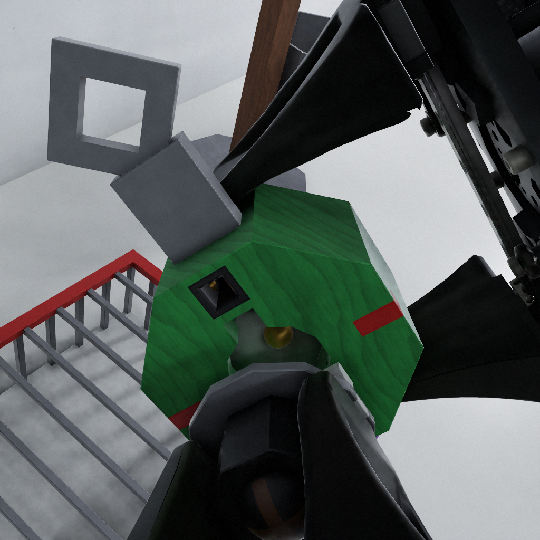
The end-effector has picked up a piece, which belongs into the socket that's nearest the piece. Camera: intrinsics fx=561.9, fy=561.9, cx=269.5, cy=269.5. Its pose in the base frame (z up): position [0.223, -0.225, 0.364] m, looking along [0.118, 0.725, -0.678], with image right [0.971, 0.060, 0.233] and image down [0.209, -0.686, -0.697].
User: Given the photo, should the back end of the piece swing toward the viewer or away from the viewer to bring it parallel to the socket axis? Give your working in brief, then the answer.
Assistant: Leading end at [282, 400]
30 mm back along its center line: [281, 497]
If it were straight, that would be at [286, 503]
The difference has a component of 6.1 px toward the viewer
At about 3.55 px/mm, that's 6.1 / 3.55 = 1.7 mm
Its back end leans asin(1.7 / 30) = 3° that way, so its leading end points away from the viewer
=> away
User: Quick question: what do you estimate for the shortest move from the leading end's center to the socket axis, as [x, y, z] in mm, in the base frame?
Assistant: [-1.9, 1.3, 4.7]
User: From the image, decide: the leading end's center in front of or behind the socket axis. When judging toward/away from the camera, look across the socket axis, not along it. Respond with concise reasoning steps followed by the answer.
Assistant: Leading end at [282, 400], socket at [279, 368]
Gap along the axis ≈ 5.8 mm
Pushed straight in, it lands at [281, 385]
Its miss has a component of 16.6 px away from the viewer
Scale that way ≈ 3.18 px/mm
Offset = 16.6 / 3.18 = 5.2 mm
=> behind
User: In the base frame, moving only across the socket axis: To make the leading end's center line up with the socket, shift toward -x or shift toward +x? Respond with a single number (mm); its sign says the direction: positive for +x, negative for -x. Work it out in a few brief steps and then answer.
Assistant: Move to the right ≈ -0.5 mm, along [0.96, 0.08, 0.27]
Move away from the viewer ≈ -5.2 mm, along [0.28, -0.27, -0.92]
x: -0.5 × 0.96 + -5.2 × 0.28 = -1.9 mm
=> -1.9
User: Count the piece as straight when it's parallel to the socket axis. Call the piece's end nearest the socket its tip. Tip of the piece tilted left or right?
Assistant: Right
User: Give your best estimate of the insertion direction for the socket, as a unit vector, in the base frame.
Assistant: [0.00, 0.96, -0.28]
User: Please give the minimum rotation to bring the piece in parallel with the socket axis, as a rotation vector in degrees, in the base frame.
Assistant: [3, 1, 2]
